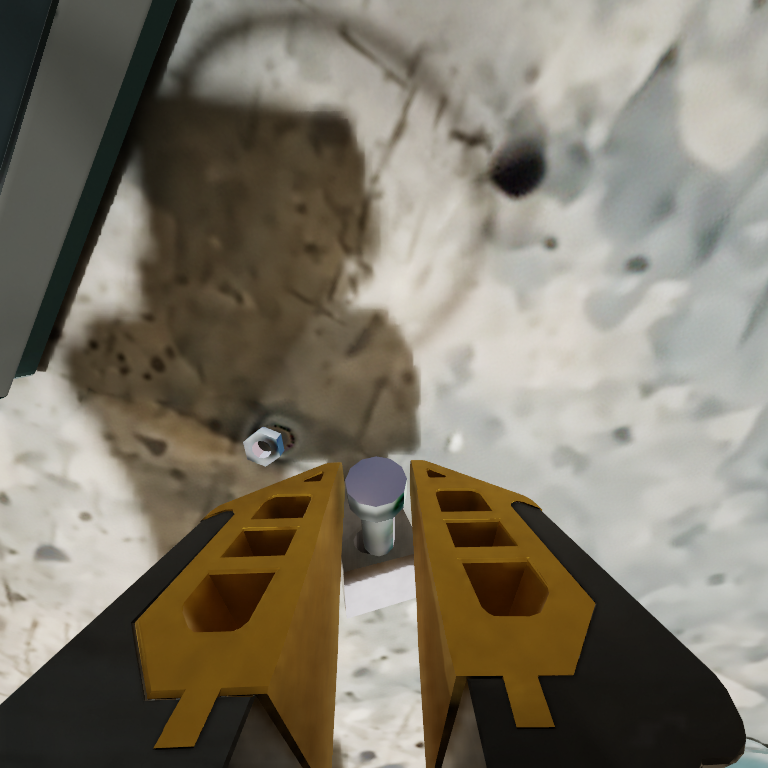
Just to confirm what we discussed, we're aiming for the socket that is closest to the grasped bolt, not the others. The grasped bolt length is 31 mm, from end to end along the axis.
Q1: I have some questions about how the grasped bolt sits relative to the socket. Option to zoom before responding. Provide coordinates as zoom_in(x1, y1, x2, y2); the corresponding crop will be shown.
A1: zoom_in(290, 390, 480, 580)
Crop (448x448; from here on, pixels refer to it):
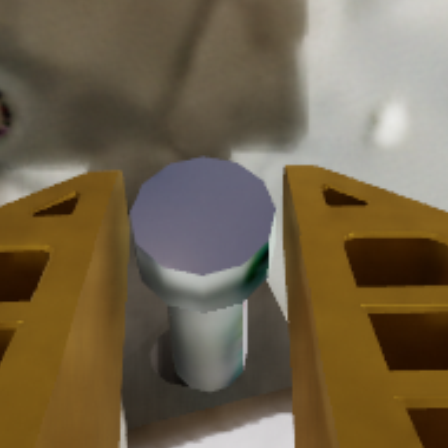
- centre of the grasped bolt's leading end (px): (209, 353)
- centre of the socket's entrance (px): (190, 352)
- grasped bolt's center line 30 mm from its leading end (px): (203, 216)
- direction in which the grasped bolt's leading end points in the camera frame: [0.02, 0.85, 0.52]
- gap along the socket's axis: 5.0 mm
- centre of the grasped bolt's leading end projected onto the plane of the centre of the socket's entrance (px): (210, 381)

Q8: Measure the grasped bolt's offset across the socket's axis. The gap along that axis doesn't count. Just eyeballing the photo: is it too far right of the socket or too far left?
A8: It's too far right.

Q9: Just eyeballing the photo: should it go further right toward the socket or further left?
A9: It should go further left.

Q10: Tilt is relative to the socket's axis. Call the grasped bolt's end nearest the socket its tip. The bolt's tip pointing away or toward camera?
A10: away

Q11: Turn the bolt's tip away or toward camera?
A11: toward

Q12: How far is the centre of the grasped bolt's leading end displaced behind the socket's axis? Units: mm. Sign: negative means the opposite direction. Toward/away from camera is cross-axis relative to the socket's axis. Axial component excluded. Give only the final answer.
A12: -5.6

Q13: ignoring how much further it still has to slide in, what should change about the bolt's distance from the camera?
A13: make it farther
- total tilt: 16°
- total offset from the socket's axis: 6.3 mm
